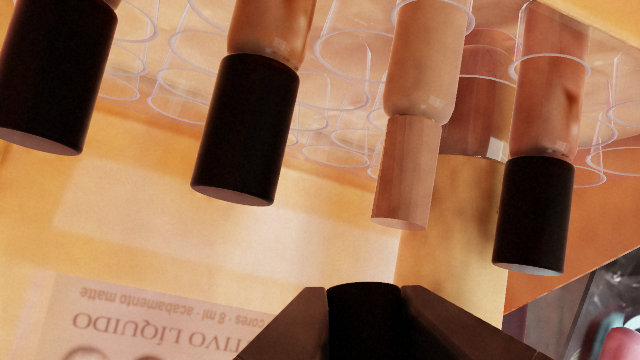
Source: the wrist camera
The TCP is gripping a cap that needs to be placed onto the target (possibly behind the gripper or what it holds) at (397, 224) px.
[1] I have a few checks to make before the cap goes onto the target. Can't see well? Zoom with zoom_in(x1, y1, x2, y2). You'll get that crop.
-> zoom_in(260, 150, 470, 360)
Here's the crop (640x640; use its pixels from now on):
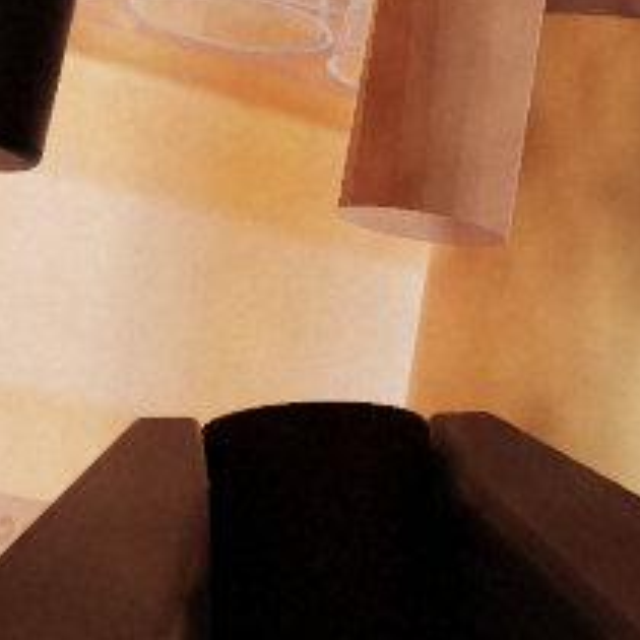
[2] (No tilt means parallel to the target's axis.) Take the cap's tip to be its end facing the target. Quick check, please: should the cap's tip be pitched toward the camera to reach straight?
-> Yes
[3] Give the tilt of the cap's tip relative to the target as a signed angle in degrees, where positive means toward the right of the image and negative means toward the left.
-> -13°
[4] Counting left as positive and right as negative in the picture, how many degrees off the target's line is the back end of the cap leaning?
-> -13°
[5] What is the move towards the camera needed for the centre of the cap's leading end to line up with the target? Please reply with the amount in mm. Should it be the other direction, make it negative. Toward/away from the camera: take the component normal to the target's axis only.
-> 2.4
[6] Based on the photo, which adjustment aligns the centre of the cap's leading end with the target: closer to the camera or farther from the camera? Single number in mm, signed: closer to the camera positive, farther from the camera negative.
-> 2.4
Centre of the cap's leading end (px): [313, 424]
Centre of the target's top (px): [420, 227]
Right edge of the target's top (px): [508, 242]
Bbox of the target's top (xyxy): [334, 206, 506, 247]
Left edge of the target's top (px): [333, 212]
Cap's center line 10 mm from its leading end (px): [321, 588]
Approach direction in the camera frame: [0.19, -0.96, 0.22]
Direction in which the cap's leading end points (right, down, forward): [-0.02, -0.92, 0.40]
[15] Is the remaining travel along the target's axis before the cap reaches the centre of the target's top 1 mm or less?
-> No
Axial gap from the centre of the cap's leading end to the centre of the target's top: 13.2 mm
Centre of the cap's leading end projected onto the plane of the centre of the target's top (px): [348, 220]
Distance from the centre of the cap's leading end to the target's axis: 5.2 mm
